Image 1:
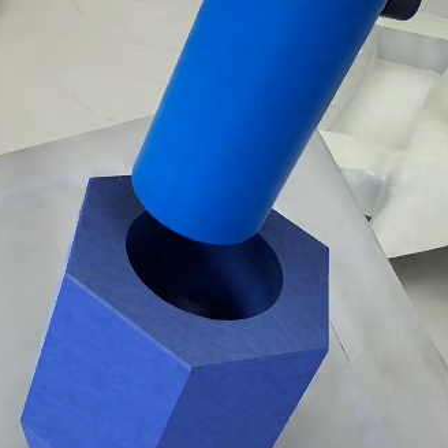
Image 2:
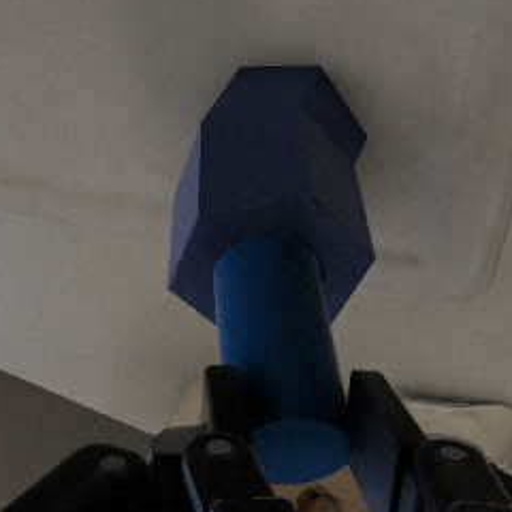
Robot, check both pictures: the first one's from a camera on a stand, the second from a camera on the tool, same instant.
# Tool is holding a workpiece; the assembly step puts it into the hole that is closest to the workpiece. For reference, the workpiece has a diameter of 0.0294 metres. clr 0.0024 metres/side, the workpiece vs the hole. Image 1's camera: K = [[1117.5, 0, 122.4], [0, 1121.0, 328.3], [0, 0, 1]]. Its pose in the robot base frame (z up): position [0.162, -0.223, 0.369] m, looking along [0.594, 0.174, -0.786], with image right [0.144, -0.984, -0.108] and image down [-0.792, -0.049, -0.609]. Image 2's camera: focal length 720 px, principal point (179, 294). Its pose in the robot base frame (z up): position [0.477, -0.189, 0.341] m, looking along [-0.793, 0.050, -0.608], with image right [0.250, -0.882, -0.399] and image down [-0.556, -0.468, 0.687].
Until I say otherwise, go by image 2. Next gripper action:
Swing the workpiece's rear end 3 degrees to the left, pivoting on its leading end. Shift the workpiece 10.3 mm away from the viewer. Then push it straight in.
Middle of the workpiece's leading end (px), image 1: (198, 194)
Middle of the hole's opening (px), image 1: (205, 259)
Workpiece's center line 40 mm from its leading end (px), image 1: (275, 35)
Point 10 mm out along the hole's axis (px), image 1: (220, 223)
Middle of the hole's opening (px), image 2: (268, 275)
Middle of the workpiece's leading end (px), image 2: (265, 271)
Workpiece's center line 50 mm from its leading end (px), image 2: (285, 421)
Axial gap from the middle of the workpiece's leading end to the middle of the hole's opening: 8.6 mm
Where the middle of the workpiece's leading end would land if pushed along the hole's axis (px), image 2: (263, 250)
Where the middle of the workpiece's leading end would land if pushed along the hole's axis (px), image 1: (186, 224)
